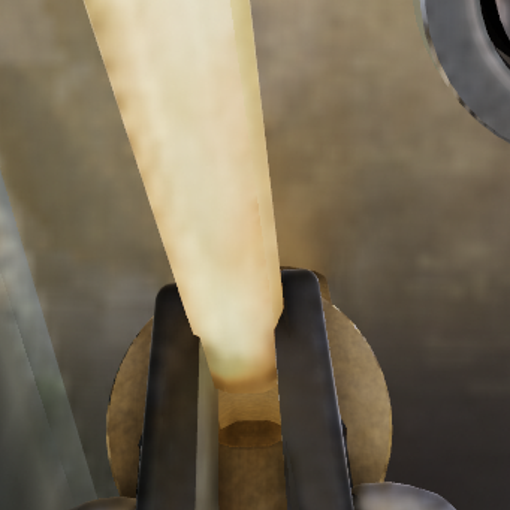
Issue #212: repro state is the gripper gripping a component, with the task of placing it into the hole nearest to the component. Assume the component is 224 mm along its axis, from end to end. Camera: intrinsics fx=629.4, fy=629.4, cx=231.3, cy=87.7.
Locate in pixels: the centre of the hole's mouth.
x=246, y=403

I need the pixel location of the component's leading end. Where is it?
x=246, y=359

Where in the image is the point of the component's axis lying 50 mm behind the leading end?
x=209, y=134

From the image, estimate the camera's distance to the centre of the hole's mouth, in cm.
10.9 cm

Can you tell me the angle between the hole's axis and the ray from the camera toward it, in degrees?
20°

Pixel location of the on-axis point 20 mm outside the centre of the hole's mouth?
x=238, y=347

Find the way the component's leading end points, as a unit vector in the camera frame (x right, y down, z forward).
[0.09, 0.73, 0.68]

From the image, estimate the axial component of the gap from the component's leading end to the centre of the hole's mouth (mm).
8 mm

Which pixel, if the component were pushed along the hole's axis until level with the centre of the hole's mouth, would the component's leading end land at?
x=249, y=379

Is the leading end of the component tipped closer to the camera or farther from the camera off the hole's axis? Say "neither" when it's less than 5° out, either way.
neither

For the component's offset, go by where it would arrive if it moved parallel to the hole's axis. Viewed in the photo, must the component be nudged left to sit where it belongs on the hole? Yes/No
Yes

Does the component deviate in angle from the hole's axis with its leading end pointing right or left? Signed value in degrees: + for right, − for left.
1

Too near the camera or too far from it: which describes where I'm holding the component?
Too far from it.

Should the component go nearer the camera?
Yes

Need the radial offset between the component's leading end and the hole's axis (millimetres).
4 mm
